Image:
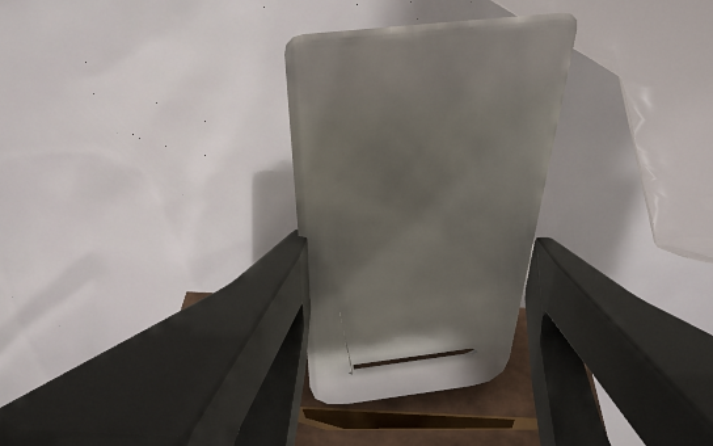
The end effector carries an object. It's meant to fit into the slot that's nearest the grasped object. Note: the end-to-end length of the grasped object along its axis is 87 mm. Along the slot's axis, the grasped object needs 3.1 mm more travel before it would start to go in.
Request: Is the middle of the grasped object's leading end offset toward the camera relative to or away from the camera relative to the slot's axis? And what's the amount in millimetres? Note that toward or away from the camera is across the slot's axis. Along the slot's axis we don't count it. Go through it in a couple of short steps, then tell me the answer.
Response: Leading end at (409, 396), slot at (408, 423)
Gap along the axis ≈ 3.1 mm
Pushed straight in, it lands at (408, 404)
Its miss has a component of 18.2 px away from the camera
Scale that way ≈ 3.7 px/mm
Offset = 18.2 / 3.7 = 4.9 mm
So: away, 4.9 mm
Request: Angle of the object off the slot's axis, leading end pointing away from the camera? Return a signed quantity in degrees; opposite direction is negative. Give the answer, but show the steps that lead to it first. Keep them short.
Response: Leading end at (409, 396)
50 mm back along its center line: (423, 222)
If it were straight, that would be at (429, 220)
The difference has a component of 2.8 px toward the camera
At about 3.55 px/mm, that's 2.8 / 3.55 = 0.8 mm
Its rear end leans asin(0.8 / 50) = 1° that way, so its leading end points away from the camera
So: 1
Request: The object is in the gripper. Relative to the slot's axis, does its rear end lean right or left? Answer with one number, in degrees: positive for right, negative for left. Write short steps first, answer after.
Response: Leading end at (409, 396)
50 mm back along its center line: (423, 222)
If it were straight, that would be at (429, 220)
The difference has a component of 6.0 px left
At about 5.69 px/mm, that's 6.0 / 5.69 = 1.1 mm
Its rear end leans asin(1.1 / 50) = 1° that way, so its leading end points right
So: -1
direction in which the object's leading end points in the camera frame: [0.00, 0.74, 0.67]
